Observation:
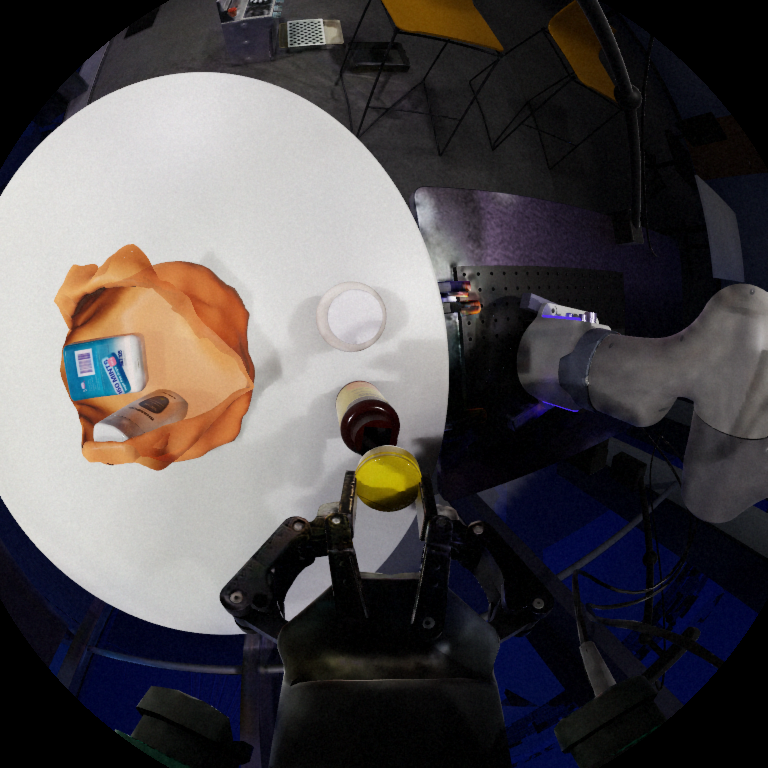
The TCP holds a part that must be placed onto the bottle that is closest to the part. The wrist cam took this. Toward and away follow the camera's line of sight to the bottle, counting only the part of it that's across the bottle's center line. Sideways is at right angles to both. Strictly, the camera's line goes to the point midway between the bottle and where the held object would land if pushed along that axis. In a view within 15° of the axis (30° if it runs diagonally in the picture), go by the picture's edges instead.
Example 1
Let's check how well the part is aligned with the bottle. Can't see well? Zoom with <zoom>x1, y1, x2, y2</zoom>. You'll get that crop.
<zoom>340, 390, 470, 520</zoom>
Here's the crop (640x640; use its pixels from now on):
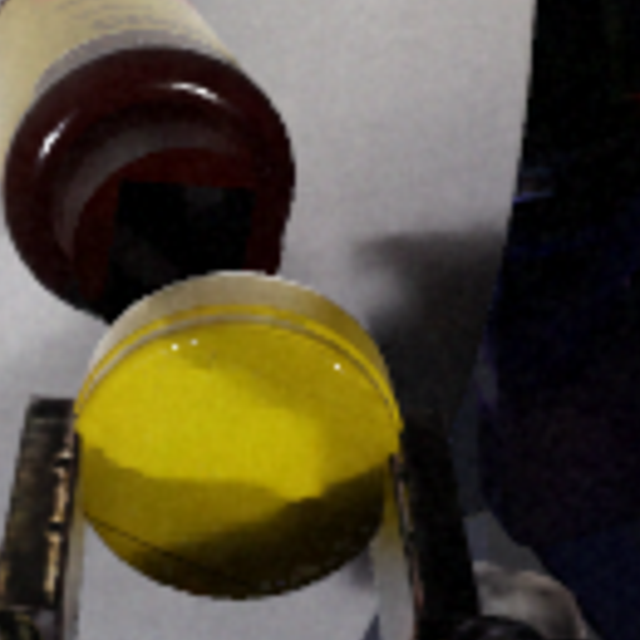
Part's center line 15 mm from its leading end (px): (234, 474)
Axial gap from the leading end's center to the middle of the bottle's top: 41.3 mm
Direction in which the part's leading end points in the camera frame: [0.03, -0.23, 0.97]
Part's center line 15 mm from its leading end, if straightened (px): (265, 472)
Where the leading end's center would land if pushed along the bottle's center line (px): (177, 281)
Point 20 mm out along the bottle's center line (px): (205, 304)
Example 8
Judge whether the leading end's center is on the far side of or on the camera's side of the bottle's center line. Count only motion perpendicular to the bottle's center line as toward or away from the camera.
Far side
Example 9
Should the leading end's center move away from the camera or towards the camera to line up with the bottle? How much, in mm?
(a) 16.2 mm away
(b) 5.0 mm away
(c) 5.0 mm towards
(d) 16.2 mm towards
c
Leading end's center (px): (237, 412)
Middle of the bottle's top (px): (178, 249)
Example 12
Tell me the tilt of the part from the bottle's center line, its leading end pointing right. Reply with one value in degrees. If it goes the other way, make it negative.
13
